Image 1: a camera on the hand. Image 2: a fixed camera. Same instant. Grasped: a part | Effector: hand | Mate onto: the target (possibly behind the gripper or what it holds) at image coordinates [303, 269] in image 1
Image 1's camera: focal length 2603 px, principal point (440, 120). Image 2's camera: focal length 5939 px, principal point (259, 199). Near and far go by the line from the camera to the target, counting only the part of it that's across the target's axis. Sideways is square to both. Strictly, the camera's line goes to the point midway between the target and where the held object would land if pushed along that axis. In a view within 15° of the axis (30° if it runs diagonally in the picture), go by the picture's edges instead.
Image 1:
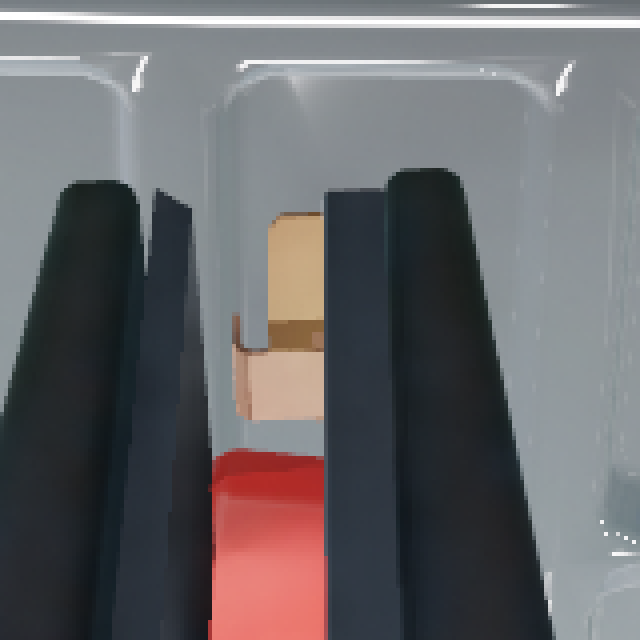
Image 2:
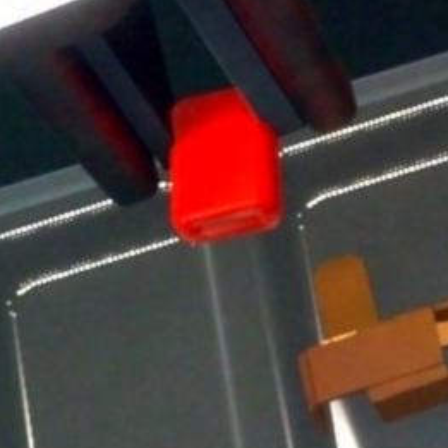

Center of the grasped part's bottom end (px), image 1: (273, 522)
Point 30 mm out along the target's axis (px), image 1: (316, 590)
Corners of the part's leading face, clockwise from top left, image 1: (212, 436), (359, 451), (332, 604), (190, 591)
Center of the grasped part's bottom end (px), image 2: (235, 177)
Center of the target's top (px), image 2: (345, 297)
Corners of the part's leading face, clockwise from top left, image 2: (184, 126), (281, 105), (286, 228), (188, 249)
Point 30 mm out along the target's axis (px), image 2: (227, 101)
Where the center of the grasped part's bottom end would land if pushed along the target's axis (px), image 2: (323, 321)
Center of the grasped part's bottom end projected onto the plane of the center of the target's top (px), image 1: (269, 290)

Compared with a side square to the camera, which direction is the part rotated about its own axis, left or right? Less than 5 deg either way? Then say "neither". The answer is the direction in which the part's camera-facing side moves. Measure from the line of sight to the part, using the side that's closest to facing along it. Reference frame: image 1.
Right

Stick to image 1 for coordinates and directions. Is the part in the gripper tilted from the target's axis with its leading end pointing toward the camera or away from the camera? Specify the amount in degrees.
Toward, 1 deg

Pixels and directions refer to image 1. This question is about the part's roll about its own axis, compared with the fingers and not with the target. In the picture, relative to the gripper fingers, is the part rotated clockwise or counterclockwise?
It's rotated clockwise.

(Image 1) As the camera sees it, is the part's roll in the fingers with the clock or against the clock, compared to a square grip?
with the clock

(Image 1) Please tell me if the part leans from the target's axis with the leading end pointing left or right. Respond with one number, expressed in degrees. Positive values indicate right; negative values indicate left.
1

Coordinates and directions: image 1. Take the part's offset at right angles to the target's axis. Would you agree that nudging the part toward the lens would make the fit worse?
No
